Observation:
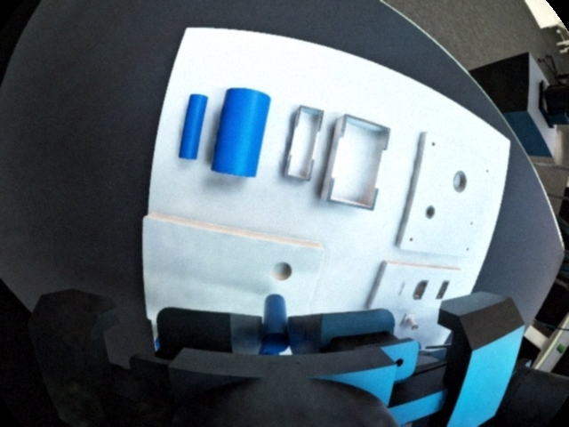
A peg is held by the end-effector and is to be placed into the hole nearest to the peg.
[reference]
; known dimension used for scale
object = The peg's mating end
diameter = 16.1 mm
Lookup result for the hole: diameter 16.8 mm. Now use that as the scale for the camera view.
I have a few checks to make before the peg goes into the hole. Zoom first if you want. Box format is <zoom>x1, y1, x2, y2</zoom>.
<zoom>200, 230, 330, 360</zoom>
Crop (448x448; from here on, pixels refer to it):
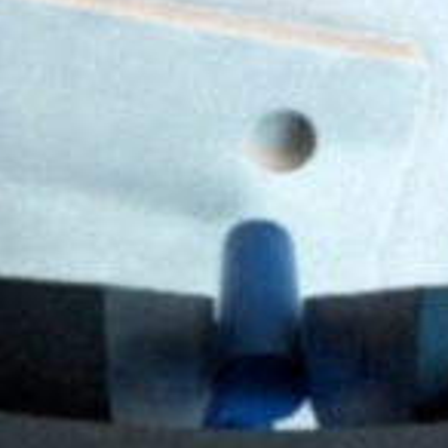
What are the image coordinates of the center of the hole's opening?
[280, 142]
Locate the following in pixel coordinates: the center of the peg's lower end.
[258, 249]
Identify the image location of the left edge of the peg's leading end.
[222, 252]
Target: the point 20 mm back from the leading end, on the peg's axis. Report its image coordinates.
[258, 298]
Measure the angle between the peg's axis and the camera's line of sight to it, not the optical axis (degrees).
30
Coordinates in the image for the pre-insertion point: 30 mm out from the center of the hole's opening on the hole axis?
[289, 209]
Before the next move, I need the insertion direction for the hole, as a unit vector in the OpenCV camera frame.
[-0.08, -0.22, 0.97]
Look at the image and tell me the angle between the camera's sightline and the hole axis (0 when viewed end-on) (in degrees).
27
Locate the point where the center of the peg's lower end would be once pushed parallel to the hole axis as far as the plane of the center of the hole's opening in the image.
[255, 204]
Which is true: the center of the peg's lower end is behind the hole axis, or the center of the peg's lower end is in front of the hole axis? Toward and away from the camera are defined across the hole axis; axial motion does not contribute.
behind
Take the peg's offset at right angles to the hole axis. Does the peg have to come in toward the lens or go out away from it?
in
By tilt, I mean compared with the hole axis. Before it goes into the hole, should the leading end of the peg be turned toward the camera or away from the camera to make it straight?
toward
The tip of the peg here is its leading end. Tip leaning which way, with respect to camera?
Away from the camera.
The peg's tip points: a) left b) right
b
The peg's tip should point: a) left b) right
a
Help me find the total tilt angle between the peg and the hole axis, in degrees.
5
